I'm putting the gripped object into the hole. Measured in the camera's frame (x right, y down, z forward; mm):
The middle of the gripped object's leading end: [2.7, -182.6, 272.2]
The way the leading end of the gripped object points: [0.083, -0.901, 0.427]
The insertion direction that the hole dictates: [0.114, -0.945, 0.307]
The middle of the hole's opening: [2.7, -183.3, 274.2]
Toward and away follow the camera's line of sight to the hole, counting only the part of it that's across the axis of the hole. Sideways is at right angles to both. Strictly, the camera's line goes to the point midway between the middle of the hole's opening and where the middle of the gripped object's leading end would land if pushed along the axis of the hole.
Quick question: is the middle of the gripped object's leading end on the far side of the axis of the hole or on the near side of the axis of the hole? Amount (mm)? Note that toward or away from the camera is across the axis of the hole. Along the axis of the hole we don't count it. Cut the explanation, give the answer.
1.7 mm to the near side
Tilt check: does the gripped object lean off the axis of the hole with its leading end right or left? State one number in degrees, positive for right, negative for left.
-1
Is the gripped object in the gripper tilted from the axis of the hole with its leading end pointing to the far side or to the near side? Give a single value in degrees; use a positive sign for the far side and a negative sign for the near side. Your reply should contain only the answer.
7
